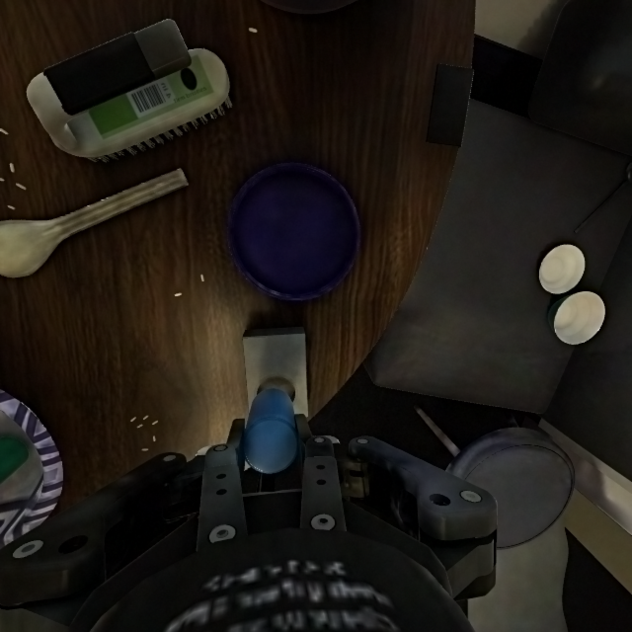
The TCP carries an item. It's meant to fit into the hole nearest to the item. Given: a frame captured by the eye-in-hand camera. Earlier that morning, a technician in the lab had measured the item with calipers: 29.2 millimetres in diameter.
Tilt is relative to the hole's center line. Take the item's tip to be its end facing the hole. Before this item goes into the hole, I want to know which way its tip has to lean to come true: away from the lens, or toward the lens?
Toward the lens
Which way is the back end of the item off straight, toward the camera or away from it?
Toward the camera, by 12°.
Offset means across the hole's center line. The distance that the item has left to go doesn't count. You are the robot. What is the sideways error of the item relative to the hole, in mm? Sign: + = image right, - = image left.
-2.6 mm
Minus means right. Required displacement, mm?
-2.6 mm
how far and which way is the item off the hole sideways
2.6 mm left
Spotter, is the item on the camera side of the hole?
Yes
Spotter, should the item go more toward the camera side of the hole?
No
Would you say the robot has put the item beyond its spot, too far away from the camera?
No
